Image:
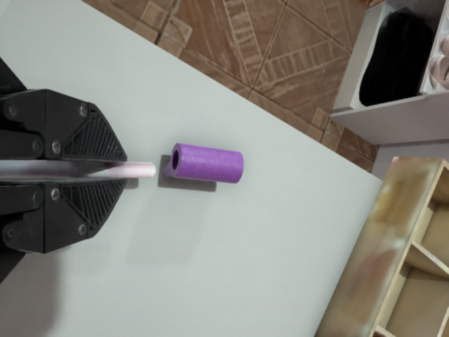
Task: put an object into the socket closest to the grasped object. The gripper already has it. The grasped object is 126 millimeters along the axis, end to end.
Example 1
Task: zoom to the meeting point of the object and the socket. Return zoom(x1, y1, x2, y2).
zoom(110, 110, 210, 210)
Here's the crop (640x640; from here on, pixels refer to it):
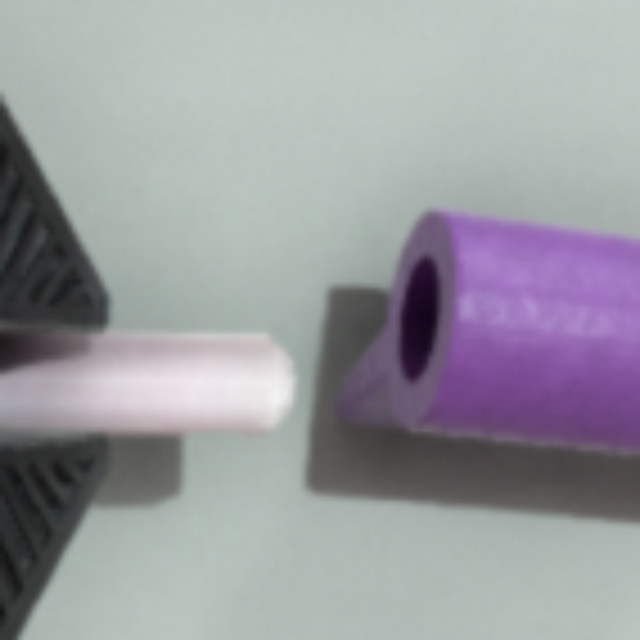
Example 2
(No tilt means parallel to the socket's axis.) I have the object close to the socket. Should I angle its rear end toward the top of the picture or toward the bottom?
Top
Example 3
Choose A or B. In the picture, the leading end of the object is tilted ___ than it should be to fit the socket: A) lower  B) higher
B
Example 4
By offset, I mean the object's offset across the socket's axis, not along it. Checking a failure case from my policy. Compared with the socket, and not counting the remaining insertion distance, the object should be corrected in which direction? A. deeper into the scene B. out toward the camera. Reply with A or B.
A
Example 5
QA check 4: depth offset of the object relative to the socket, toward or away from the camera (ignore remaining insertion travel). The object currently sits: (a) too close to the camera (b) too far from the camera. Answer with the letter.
a
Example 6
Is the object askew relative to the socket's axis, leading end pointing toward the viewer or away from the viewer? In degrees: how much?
Away, 1°
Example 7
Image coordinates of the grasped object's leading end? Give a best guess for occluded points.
(288, 385)
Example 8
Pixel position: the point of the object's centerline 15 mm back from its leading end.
(119, 383)
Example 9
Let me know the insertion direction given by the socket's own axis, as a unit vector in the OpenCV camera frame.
[0.90, 0.11, 0.42]
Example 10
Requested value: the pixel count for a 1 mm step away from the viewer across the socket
3.1
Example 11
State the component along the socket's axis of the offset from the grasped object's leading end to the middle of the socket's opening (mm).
12.9 mm
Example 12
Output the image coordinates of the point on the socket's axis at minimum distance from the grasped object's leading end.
(285, 302)
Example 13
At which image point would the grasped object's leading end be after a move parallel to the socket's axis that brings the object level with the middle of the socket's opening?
(424, 400)
